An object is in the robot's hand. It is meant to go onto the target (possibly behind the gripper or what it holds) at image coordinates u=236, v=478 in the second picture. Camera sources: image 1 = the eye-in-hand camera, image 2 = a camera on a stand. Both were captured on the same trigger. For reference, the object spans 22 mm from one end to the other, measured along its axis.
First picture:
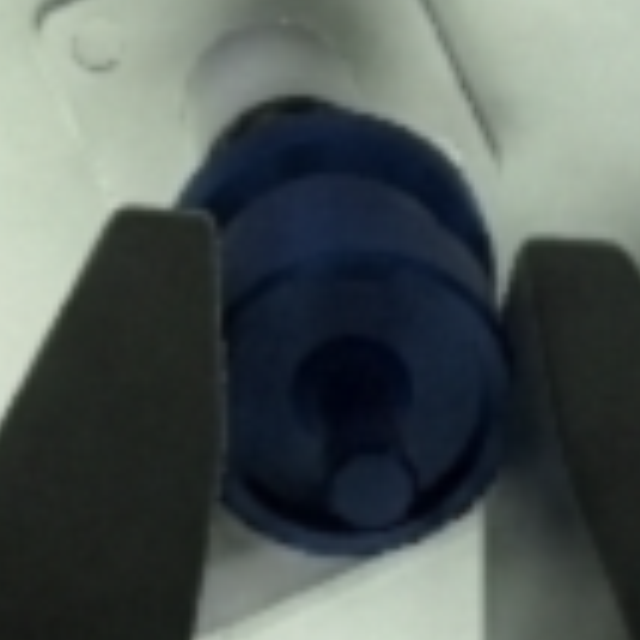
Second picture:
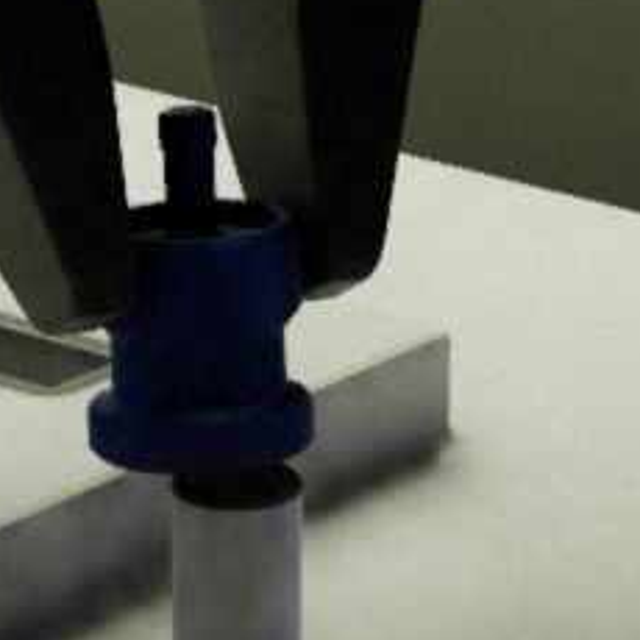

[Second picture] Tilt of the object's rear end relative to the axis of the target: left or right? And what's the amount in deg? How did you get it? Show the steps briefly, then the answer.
Leading end at (202, 446)
20 mm back along its center line: (188, 138)
If it were straight, that would be at (201, 146)
The difference has a component of 13.5 px left
At about 16.03 px/mm, that's 13.5 / 16.03 = 0.8 mm
Its rear end leans asin(0.8 / 20) = 2° that way, so its leading end points right
So: left, 2°

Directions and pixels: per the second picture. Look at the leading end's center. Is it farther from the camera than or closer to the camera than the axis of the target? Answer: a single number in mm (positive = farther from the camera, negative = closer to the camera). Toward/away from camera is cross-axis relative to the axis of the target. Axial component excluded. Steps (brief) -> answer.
The second picture: leading end at (202, 446), target at (236, 478)
The first picture: leading end at (324, 261), target at (296, 192)
Let g be the gap along the axis, d the offset away from the second picture's camera, and s the offset to the right in the second picture
s ≈ -2.2 mm
In the second picture it looks 2.0 mm out along the axis: 0.93 g + 0.36 d = 2.0
In the first picture it looks 0.3 mm across the axis (right is positive): -0.67 d - 0.74 s = 0.3
Solving: g = 1.4 mm, d = 2.0 mm
So: 2.0

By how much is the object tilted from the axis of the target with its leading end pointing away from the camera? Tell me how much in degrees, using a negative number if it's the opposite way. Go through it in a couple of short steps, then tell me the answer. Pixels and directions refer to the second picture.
Leading end at (202, 446)
20 mm back along its center line: (188, 138)
If it were straight, that would be at (201, 146)
The difference has a component of 9.9 px farther from the camera
At about 4.94 px/mm, that's 9.9 / 4.94 = 2.0 mm
Its rear end leans asin(2.0 / 20) = 6° that way, so its leading end points closer to the camera
So: -6

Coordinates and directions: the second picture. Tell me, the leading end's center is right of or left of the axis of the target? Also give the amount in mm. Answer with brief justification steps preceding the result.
Leading end at (202, 446), target at (236, 478)
Gap along the axis ≈ 1.4 mm
Pushed straight on, it lands at (202, 467)
Its miss has a component of 34.3 px left
Scale that way ≈ 15.75 px/mm
Offset = 34.3 / 15.75 = 2.2 mm
So: left, 2.2 mm
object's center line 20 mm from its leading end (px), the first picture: (367, 469)
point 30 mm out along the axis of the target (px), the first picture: (365, 424)
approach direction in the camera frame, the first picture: [-0.08, -0.15, 0.98]
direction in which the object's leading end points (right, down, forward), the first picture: [-0.08, -0.26, 0.96]
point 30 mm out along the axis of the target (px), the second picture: (236, 23)
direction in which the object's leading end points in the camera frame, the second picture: [0.03, 0.96, 0.27]
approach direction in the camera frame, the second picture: [-0.02, 0.93, 0.37]
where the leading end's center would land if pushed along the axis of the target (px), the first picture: (321, 251)
